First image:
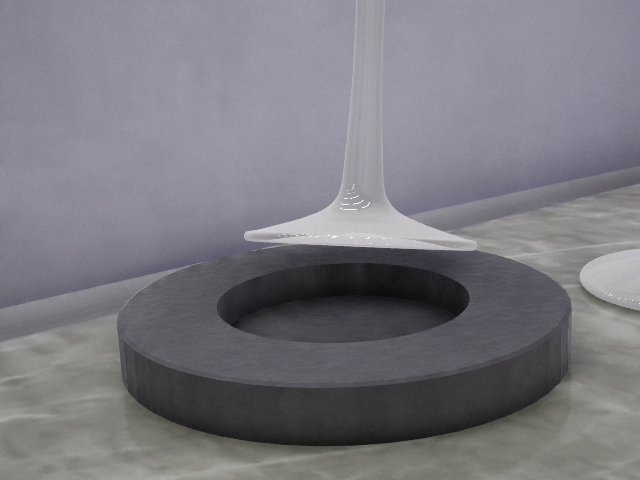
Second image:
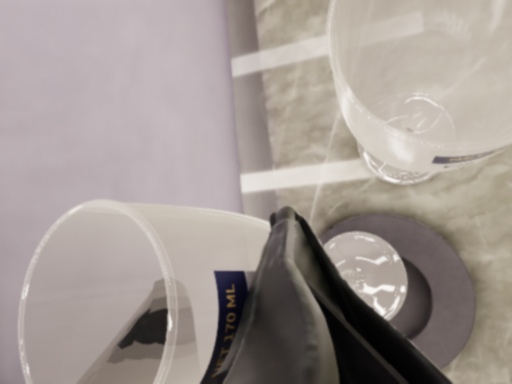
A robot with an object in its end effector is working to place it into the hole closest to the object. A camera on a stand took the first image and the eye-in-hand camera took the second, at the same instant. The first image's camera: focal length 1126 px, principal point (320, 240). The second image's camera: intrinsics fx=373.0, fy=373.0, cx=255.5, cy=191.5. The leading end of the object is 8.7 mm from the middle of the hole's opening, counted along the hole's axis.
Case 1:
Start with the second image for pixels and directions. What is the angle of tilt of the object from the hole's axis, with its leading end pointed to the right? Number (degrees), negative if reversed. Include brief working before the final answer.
Leading end at (357, 278)
50 mm back along its center line: (336, 281)
If it were straight, that would be at (351, 300)
The difference has a component of 18.0 px to the left
At about 1.77 px/mm, that's 18.0 / 1.77 = 10.2 mm
Its back end leans asin(10.2 / 50) = 12° that way, so its leading end points to the right
=> 12

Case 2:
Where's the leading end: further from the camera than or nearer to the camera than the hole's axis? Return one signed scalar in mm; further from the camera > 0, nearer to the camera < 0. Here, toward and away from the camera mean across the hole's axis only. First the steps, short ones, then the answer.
The second image: leading end at (357, 278), hole at (380, 298)
The first image: leading end at (360, 246), hole at (342, 298)
Let g be the gap along the axis, d the offset away from the second image's camera, and s the offset to the right in the second image
s ≈ -17.6 mm
In the second image it looks -11.6 mm out along the axis: 0.3 g + 0.95 d + 0.1 s = -11.6
In the first image it looks 14.9 mm out along the axis: 0.95 g - 0.12 d - 0.29 s = 14.9
Solving: g = 8.7 mm, d = -13.1 mm
=> -13.1

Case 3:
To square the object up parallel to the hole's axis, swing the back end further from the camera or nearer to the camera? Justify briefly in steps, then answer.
Leading end at (357, 278)
50 mm back along its center line: (336, 281)
If it were straight, that would be at (351, 300)
The difference has a component of 14.7 px nearer to the camera
At about 1.67 px/mm, that's 14.7 / 1.67 = 8.8 mm
Its back end leans asin(8.8 / 50) = 10° that way, so its leading end points further from the camera
=> Further
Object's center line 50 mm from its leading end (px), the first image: (368, 71)
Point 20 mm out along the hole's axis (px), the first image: (339, 227)
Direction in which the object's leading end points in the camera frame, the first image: [-0.05, 1.00, 0.01]
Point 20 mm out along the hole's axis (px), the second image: (380, 307)
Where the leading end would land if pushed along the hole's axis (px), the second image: (358, 275)
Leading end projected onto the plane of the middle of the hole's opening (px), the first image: (361, 275)

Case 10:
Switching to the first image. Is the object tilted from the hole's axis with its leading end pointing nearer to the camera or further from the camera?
Nearer

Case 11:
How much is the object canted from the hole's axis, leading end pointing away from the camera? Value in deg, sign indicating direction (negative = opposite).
-15
